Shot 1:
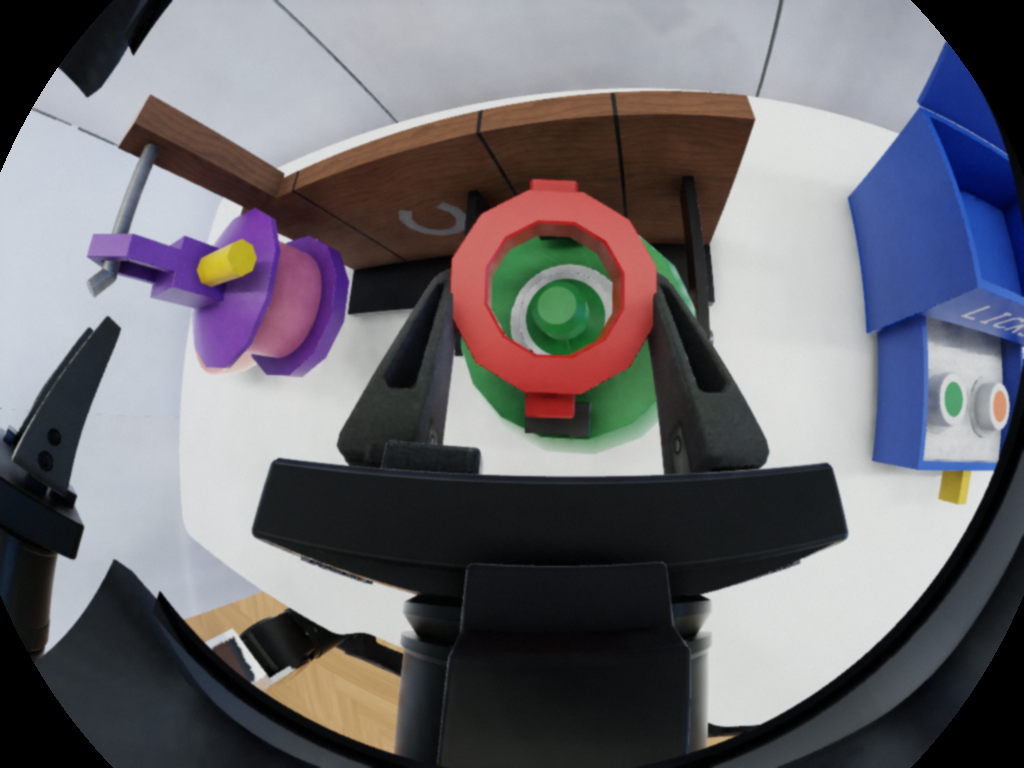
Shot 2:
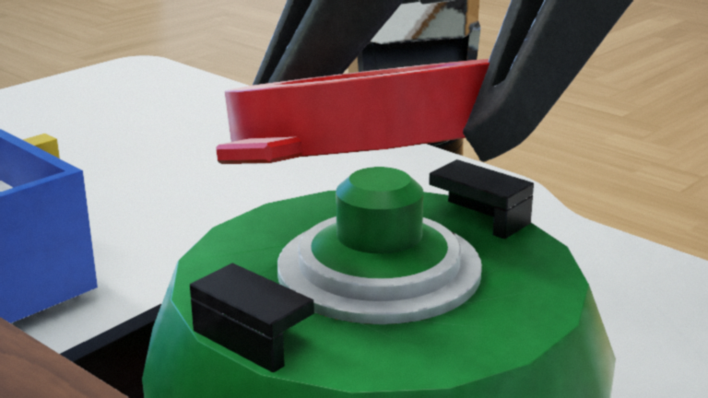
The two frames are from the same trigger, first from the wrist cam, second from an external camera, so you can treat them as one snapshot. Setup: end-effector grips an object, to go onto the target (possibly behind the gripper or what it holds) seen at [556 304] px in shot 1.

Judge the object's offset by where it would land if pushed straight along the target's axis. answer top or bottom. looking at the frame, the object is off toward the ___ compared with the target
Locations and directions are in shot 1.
top
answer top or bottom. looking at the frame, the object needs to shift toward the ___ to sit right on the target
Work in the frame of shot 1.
bottom
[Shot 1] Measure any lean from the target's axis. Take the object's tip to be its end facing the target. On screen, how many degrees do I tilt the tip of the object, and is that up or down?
9°, down
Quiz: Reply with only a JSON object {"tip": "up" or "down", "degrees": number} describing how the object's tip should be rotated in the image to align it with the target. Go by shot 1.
{"tip": "down", "degrees": 9}
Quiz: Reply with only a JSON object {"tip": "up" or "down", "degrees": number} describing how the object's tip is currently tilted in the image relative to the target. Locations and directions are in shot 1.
{"tip": "up", "degrees": 9}
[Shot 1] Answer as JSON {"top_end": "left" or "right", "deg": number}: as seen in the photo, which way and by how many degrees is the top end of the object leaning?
{"top_end": "right", "deg": 15}
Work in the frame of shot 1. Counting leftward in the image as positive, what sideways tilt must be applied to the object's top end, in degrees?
15°
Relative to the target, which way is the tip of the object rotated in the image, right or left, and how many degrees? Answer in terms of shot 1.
Left, 15 degrees
